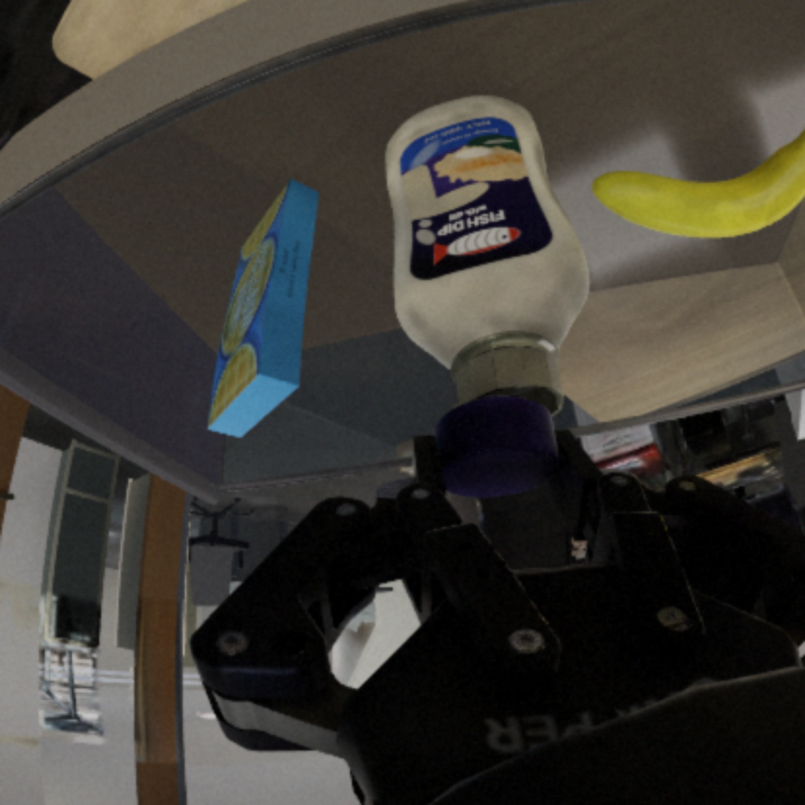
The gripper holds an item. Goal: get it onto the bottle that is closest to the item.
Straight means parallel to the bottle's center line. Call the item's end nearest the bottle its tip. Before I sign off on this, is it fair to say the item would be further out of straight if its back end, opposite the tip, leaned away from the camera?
No
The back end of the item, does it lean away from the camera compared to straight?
No
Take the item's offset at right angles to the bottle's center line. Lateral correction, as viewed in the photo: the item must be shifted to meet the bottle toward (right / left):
Right
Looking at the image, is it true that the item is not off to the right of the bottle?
Yes
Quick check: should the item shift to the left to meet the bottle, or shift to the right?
It should shift to the right.
